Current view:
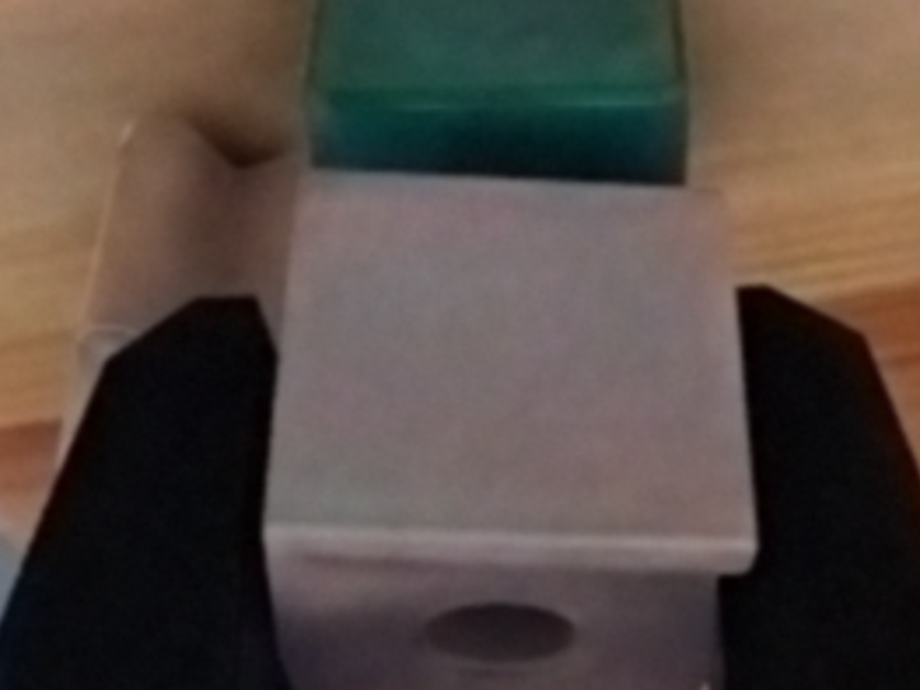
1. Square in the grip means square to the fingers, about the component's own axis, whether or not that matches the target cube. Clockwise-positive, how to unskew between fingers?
-7°

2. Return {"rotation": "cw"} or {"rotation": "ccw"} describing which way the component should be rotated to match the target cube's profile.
{"rotation": "ccw"}

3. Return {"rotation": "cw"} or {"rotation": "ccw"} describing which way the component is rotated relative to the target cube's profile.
{"rotation": "cw"}

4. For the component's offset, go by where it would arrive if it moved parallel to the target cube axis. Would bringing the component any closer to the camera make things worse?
Yes

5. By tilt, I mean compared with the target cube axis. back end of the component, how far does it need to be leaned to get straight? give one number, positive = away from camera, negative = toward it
-6°

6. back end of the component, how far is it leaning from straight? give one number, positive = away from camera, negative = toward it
+6°

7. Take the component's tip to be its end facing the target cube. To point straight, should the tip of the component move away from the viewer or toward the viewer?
away
